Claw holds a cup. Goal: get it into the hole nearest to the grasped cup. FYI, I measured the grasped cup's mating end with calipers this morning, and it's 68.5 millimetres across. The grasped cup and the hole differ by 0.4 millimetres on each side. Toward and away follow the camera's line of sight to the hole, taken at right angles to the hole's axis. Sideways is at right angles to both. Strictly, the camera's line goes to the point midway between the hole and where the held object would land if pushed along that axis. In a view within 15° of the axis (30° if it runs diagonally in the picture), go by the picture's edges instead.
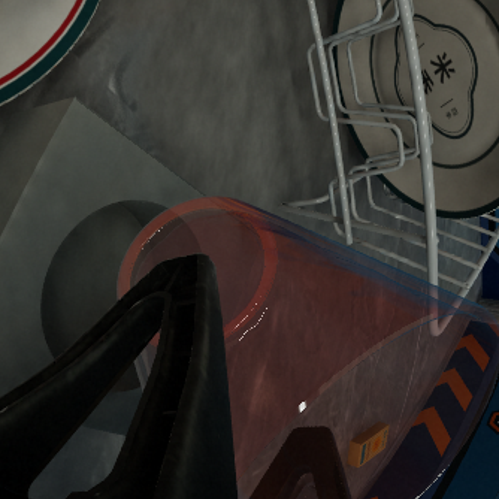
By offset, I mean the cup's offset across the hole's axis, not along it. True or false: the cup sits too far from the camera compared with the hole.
True

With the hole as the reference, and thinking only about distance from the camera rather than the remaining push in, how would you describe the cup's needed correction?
Closer to the camera

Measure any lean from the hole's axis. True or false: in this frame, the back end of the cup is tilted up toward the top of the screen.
False

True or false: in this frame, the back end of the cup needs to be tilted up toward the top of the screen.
True

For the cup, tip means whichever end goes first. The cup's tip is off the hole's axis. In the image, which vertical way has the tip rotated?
Up

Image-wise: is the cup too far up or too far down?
Too far up

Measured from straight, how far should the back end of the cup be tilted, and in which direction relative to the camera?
11°, away from the camera

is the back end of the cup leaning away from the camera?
no

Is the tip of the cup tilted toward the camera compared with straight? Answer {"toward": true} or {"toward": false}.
{"toward": false}
